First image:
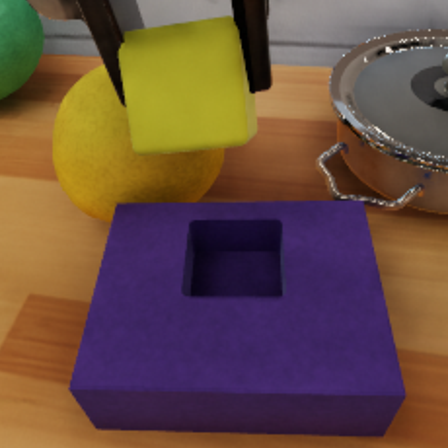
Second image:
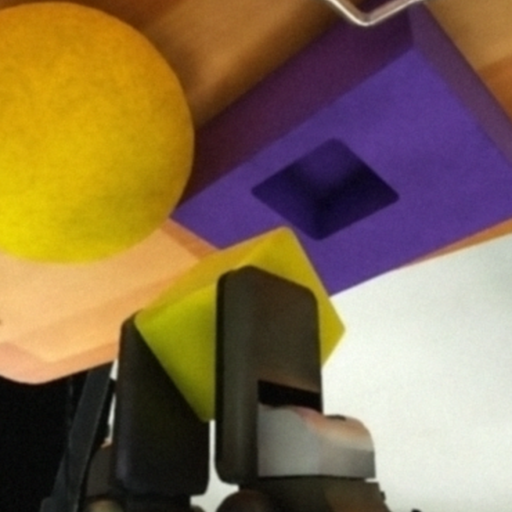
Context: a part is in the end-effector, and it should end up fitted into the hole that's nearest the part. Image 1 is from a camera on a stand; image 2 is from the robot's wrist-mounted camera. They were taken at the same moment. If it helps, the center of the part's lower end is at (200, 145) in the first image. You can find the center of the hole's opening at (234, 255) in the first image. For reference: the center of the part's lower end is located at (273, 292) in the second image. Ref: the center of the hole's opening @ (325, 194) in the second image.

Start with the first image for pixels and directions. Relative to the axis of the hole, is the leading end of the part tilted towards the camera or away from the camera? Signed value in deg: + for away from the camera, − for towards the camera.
-33.1
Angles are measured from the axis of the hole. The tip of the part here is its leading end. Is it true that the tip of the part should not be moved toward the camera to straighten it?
Yes
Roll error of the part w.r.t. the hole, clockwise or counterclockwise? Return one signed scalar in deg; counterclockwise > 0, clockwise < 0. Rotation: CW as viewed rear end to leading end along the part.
-4.2
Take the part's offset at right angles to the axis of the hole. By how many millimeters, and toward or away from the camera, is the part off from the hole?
11.6 mm away from the camera.
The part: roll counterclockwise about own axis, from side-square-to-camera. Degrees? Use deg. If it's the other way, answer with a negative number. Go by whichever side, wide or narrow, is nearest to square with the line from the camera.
-12.3
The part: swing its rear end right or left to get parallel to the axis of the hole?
Right
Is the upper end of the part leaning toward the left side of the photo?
Yes
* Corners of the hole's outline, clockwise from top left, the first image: (189, 220), (281, 219), (286, 297), (180, 296)
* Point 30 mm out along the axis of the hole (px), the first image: (230, 183)
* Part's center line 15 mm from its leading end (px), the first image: (193, 88)
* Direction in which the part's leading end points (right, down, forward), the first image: [0.11, 0.96, 0.26]
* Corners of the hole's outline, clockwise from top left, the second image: (247, 191), (335, 135), (403, 198), (316, 242)
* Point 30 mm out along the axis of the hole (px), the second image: (327, 285)
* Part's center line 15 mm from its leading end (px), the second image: (242, 326)
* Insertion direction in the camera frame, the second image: [0.05, -0.82, 0.58]
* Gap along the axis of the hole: 34.0 mm
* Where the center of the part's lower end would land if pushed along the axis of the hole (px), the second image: (276, 187)
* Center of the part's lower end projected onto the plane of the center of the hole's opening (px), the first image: (209, 229)
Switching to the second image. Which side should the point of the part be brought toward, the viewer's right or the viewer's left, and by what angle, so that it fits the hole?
The viewer's left, 24.4°
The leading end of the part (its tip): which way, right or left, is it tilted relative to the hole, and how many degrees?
Right, 24.4°
